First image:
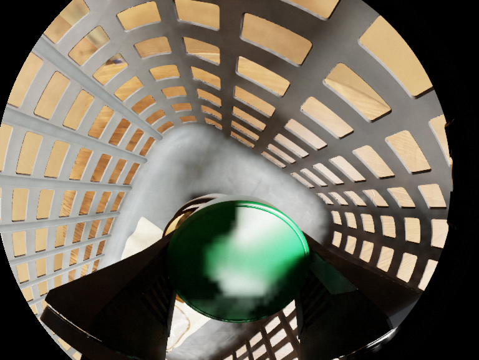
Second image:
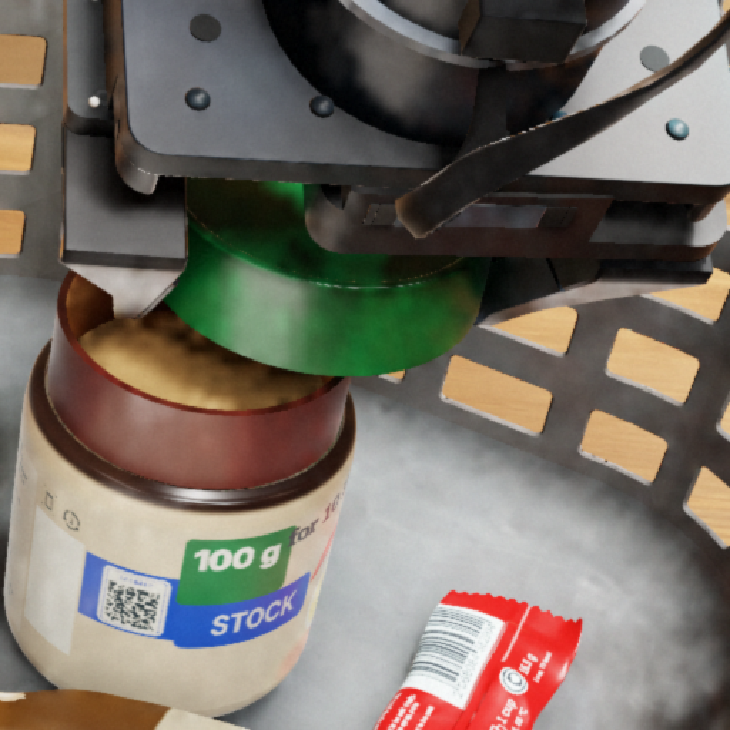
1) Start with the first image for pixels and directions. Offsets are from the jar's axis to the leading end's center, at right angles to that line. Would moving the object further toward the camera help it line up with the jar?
No
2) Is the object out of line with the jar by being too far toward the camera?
Yes
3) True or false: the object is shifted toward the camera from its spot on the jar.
True
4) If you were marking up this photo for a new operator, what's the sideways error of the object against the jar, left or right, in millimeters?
Right, 19 mm
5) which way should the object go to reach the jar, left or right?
left
